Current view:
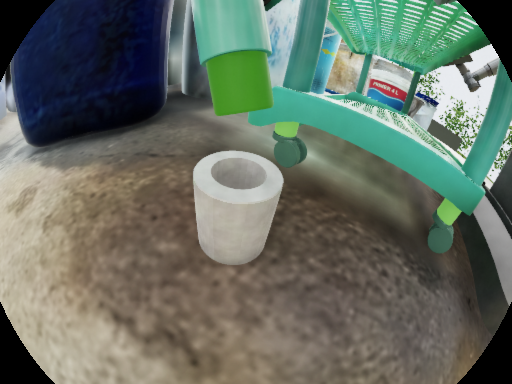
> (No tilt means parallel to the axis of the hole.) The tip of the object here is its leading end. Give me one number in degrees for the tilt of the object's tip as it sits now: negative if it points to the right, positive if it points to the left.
-16°

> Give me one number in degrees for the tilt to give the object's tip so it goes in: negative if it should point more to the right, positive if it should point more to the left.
+16°

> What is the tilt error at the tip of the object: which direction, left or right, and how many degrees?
Right, 16°

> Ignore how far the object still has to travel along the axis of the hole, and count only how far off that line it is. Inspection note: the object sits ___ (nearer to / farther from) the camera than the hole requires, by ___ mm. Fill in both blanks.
Nearer to, 5.5 mm

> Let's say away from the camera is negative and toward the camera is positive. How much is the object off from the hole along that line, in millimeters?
+5.5 mm

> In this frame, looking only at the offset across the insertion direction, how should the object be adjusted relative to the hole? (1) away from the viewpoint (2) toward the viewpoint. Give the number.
1

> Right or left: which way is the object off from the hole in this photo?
It's off to the left.

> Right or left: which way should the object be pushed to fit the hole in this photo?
It should be pushed to the right.

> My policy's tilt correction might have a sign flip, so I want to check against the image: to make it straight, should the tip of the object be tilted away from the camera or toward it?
The tip should be tilted away from the camera.
